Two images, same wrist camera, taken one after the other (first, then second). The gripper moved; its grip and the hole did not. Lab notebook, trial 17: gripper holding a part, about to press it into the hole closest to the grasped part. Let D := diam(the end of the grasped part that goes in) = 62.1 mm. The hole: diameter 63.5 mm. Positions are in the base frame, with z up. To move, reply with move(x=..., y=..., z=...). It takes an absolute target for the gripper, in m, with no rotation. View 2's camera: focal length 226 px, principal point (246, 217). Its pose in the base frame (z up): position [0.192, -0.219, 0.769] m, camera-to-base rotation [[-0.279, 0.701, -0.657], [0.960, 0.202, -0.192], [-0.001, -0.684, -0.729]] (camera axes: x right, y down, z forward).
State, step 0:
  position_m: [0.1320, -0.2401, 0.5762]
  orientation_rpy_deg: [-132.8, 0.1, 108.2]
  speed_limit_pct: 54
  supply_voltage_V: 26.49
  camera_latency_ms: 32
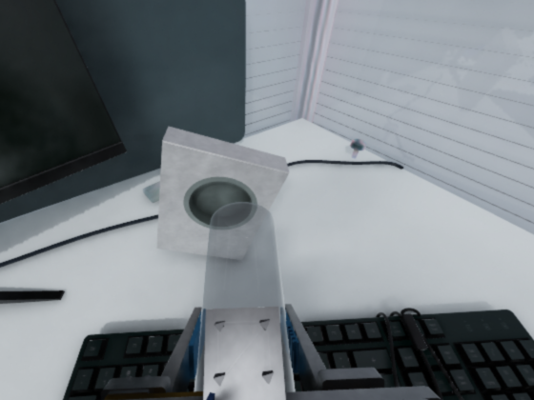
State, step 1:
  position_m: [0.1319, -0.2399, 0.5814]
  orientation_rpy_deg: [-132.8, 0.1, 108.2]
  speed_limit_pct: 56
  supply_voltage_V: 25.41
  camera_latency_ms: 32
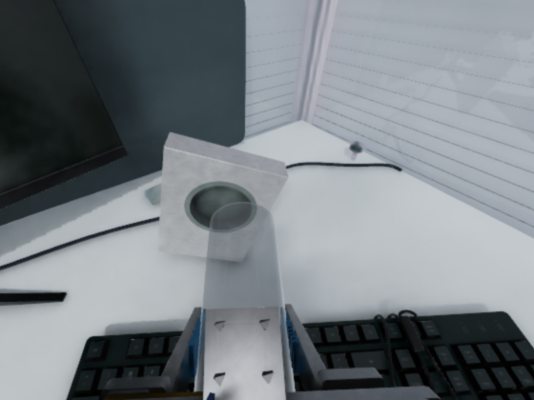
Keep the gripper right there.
move(x=0.1319, y=-0.2399, z=0.5814)
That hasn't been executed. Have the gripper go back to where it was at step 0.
move(x=0.1320, y=-0.2401, z=0.5762)
